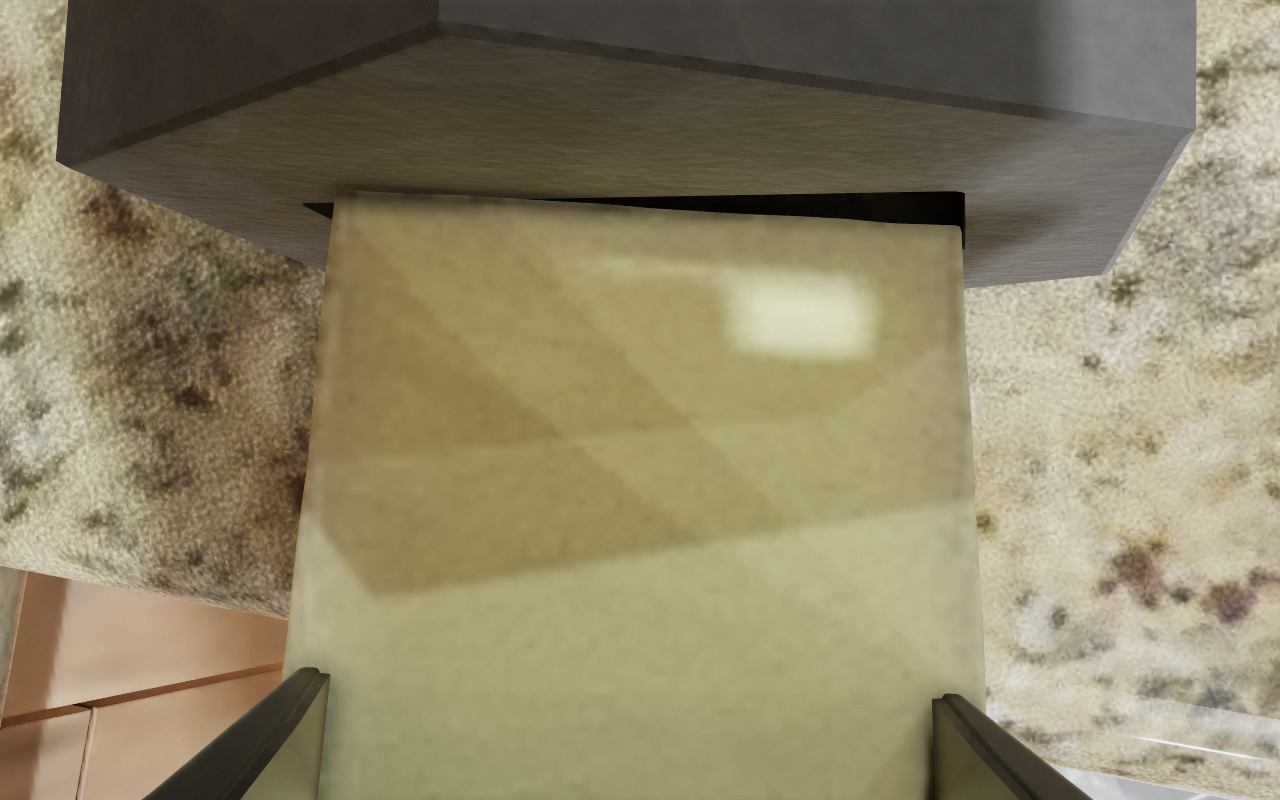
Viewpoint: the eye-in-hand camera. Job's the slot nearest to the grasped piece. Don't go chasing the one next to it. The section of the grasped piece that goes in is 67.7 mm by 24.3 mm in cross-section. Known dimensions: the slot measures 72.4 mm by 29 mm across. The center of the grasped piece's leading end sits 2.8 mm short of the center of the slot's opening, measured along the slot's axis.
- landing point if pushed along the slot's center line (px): [646, 226]
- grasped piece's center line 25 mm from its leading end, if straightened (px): [636, 467]
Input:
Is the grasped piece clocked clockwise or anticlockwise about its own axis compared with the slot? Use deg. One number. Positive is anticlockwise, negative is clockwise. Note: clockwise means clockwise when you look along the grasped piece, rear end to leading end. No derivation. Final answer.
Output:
-17
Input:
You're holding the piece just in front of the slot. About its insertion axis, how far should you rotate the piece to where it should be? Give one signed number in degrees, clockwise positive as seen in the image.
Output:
-17°
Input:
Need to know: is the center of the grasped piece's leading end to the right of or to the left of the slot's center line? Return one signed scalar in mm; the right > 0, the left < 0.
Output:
+0.3
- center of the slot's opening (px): [643, 227]
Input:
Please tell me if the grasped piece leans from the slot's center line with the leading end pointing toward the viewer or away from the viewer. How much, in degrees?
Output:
13 degrees away
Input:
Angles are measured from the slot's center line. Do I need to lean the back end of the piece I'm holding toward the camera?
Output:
No.
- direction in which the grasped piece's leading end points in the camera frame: [0.03, -0.95, 0.31]
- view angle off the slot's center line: 78 degrees
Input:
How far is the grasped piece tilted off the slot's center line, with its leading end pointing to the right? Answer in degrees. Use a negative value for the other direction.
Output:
0
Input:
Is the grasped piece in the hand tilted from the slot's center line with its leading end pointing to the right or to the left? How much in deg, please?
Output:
0 degrees
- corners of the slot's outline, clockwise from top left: [298, 203], [967, 190], [964, 250], [403, 255]
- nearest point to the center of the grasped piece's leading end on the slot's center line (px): [642, 251]
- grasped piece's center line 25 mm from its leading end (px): [637, 459]
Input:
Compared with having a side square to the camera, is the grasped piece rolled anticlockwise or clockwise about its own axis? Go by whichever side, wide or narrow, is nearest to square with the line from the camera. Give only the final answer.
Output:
clockwise
